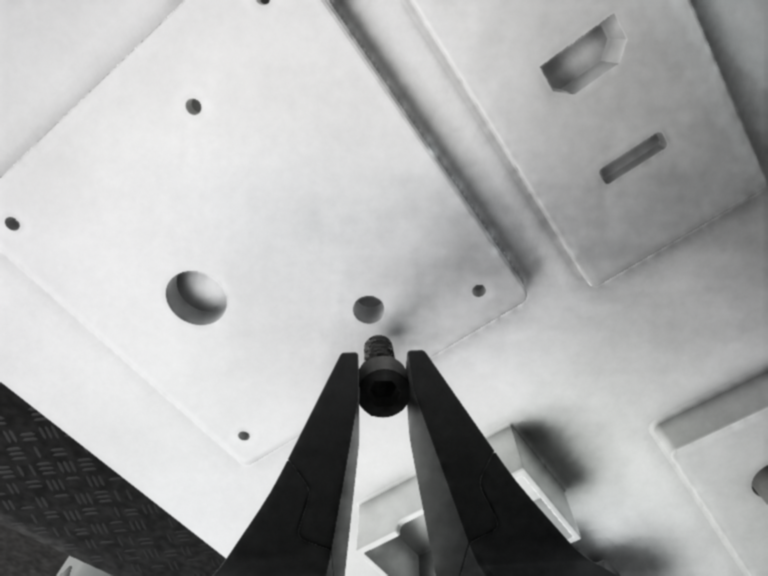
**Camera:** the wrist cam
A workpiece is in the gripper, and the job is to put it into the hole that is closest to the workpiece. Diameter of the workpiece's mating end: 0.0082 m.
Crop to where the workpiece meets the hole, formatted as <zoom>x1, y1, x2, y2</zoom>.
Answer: <zoom>290, 240, 470, 420</zoom>
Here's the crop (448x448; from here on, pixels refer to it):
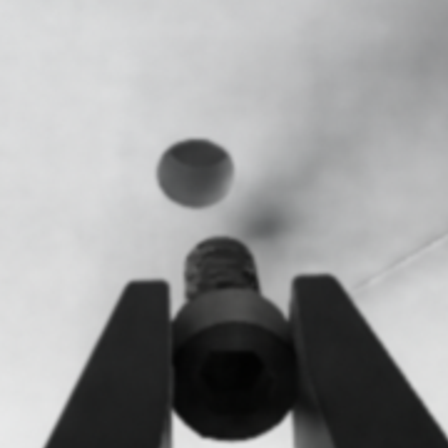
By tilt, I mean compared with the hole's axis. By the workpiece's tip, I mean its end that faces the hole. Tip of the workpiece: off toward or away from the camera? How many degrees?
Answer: Away, 10.5°
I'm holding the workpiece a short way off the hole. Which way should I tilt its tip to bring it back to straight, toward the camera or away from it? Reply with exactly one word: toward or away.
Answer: toward
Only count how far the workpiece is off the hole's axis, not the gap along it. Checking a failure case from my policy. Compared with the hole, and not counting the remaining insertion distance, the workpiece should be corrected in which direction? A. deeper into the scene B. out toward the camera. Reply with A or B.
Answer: B
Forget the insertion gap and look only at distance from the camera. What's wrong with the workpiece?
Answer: Too far from the camera.
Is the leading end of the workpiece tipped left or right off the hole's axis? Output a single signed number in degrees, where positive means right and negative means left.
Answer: -3.4
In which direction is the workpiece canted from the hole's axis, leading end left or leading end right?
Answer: Left
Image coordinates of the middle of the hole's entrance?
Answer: (196,174)
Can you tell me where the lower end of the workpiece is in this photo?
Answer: (219,268)
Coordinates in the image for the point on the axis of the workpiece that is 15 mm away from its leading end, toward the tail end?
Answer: (226,323)
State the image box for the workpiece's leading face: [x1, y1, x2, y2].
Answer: [183, 234, 254, 300]
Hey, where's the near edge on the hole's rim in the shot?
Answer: (198,139)
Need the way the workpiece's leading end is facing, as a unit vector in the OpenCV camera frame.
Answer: [-0.06, -0.27, 0.96]
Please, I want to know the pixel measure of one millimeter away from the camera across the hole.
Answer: 7.6
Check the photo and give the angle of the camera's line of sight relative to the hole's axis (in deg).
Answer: 28.6
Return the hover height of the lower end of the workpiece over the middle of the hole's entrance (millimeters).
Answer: 5.6
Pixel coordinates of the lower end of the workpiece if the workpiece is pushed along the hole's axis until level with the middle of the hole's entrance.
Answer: (220,242)
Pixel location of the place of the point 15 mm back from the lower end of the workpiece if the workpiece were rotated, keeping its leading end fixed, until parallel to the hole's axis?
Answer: (216,346)
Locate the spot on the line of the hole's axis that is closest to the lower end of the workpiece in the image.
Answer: (194,198)
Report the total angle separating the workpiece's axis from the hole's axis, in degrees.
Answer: 11.0
